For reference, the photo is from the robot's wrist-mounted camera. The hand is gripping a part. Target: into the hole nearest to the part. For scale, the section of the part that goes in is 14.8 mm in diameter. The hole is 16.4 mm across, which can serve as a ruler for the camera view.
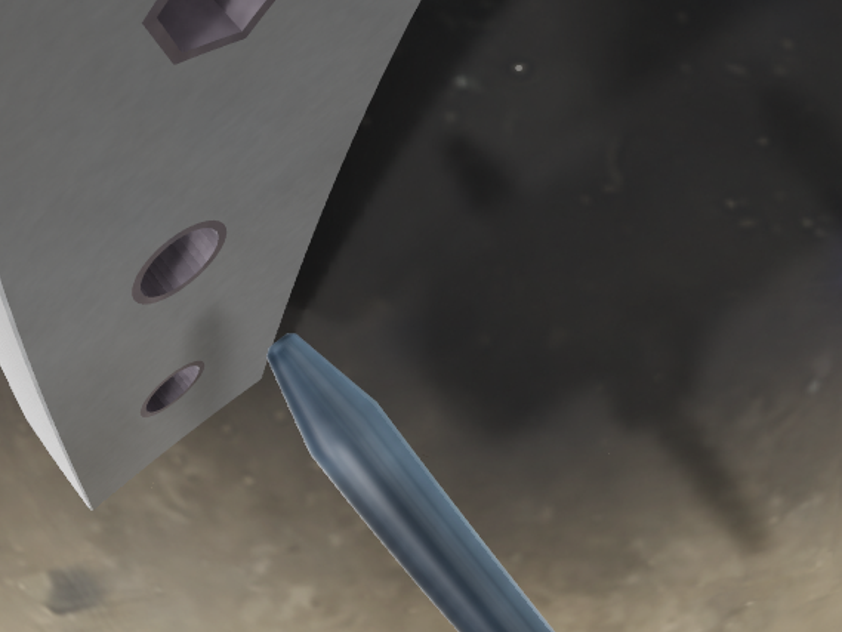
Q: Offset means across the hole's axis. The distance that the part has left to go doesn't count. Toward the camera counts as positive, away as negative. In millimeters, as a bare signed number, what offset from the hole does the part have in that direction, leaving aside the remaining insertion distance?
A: -4.5
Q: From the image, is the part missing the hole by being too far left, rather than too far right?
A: No
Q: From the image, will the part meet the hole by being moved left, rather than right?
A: Yes
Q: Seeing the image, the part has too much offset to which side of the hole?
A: The right
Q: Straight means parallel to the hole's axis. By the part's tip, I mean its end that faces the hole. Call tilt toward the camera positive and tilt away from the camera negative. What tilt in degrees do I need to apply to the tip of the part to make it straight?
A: -14°
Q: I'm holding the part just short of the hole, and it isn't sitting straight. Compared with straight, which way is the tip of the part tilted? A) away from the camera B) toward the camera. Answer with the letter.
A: B
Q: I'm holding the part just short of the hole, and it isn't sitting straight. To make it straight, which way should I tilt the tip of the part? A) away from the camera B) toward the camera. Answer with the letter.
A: A
